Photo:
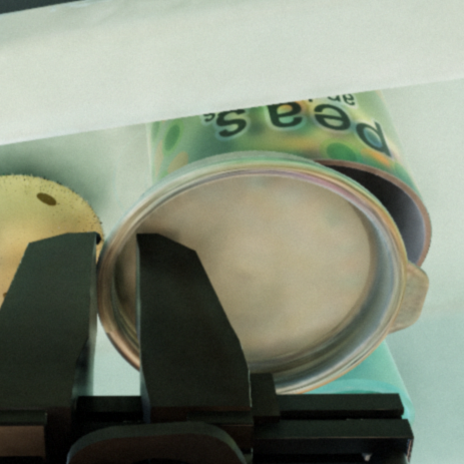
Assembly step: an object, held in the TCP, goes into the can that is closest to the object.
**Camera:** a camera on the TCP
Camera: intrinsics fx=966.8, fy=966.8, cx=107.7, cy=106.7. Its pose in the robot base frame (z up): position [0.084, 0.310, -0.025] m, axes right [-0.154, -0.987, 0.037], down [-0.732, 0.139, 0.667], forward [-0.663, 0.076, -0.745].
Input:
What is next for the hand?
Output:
Tilt the object's tail end 12° to the far side, pivoting on its leading end. Move the object 11.1 mm right and 14.1 mm to the far side. Then push it straight in.

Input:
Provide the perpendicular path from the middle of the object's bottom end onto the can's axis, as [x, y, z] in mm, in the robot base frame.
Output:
[-13.1, -12.3, 0.0]

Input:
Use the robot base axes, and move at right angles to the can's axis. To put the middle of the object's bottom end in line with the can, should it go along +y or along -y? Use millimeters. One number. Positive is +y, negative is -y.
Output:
-12.3

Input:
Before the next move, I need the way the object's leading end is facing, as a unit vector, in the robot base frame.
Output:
[-0.21, 0.00, -0.98]

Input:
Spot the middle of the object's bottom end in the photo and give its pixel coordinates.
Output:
(245, 264)

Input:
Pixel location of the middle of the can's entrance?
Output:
(294, 255)

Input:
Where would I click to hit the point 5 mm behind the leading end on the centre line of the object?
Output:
(248, 279)

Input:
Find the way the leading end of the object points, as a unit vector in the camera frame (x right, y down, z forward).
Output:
[0.00, -0.50, 0.87]

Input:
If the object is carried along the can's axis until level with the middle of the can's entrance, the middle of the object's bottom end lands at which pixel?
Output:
(238, 226)
